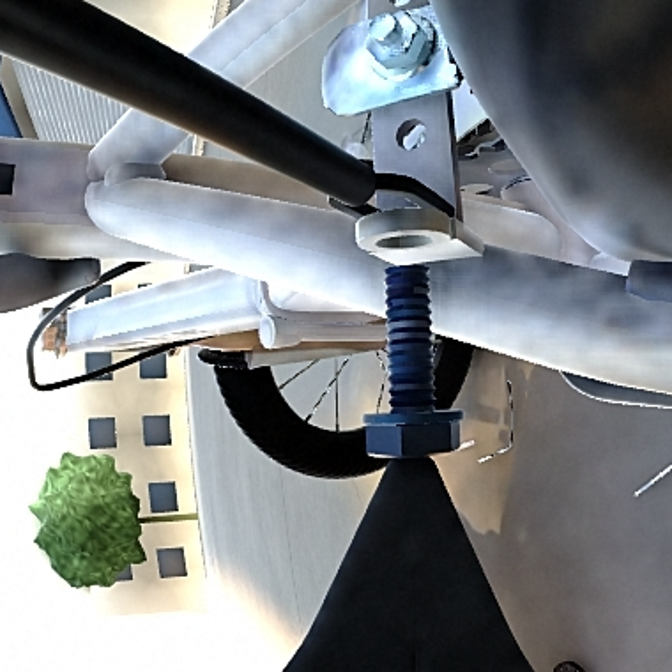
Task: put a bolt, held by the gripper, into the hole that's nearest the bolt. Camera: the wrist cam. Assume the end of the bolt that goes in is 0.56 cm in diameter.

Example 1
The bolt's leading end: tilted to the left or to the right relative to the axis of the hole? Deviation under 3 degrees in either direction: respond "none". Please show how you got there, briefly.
Leading end at (406, 270)
20 mm back along its center line: (414, 437)
If it were straight, that would be at (415, 436)
The difference has a component of 1.8 px to the left
At about 8.46 px/mm, that's 1.8 / 8.46 = 0.2 mm
Its tail end leans asin(0.2 / 20) = 1° that way, so its leading end points to the right
Answer: none

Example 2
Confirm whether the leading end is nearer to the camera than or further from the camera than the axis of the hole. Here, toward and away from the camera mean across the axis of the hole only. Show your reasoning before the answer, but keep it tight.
Leading end at (406, 270), hole at (404, 242)
Gap along the axis ≈ 4.3 mm
Pushed straight in, it lands at (404, 235)
Its miss has a component of 6.4 px nearer to the camera
Scale that way ≈ 1.98 px/mm
Offset = 6.4 / 1.98 = 3.2 mm
Answer: Nearer
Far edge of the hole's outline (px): (404, 248)
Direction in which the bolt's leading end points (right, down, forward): [-0.05, -0.99, 0.12]
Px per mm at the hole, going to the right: 7.8
